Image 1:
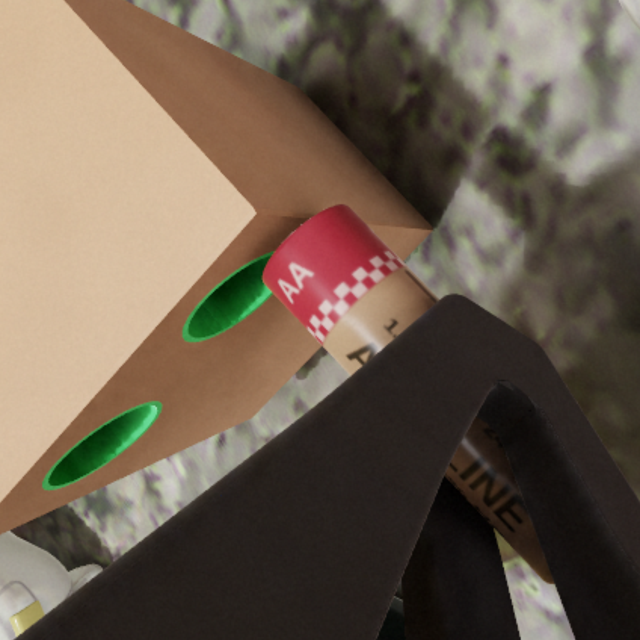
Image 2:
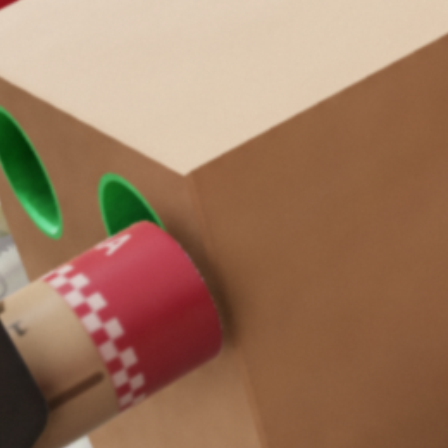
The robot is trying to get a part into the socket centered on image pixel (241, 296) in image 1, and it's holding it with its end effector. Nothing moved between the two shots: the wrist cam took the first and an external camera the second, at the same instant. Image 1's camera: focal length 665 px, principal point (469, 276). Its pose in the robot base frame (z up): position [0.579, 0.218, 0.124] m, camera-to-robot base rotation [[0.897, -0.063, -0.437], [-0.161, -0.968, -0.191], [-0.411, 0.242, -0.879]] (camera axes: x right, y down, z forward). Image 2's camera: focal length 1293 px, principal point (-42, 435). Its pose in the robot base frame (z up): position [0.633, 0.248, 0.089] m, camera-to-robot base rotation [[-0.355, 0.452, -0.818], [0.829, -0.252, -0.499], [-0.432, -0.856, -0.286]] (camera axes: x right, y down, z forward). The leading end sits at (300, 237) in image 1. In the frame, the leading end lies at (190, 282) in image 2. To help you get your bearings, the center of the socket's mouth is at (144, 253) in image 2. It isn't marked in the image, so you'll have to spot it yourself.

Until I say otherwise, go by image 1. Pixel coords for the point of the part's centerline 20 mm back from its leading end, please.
(410, 352)
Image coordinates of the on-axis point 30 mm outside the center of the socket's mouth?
(392, 467)
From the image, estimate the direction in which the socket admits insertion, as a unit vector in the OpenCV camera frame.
[-0.69, -0.72, 0.12]
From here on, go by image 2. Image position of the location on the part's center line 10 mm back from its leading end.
(96, 336)
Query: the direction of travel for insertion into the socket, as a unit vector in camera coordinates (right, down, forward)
[0.87, -0.48, 0.12]
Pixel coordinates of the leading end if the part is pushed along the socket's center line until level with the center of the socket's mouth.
(203, 275)
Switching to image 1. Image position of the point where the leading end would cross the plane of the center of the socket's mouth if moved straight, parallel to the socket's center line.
(292, 229)
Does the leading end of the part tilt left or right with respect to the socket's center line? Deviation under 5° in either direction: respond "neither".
neither
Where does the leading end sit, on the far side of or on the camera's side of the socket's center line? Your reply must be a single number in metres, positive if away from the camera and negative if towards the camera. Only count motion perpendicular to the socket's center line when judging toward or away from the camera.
-0.007
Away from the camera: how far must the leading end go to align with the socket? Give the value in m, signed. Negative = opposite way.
0.007
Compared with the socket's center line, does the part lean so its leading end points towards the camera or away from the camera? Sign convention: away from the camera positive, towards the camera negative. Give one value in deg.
-0.9
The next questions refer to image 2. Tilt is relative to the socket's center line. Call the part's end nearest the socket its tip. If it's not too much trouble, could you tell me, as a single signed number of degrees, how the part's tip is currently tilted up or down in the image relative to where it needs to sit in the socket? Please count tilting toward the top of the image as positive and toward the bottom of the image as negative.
+1.5°
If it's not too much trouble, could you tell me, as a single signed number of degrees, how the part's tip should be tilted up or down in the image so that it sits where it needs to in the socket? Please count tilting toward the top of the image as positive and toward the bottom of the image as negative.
-1.5°
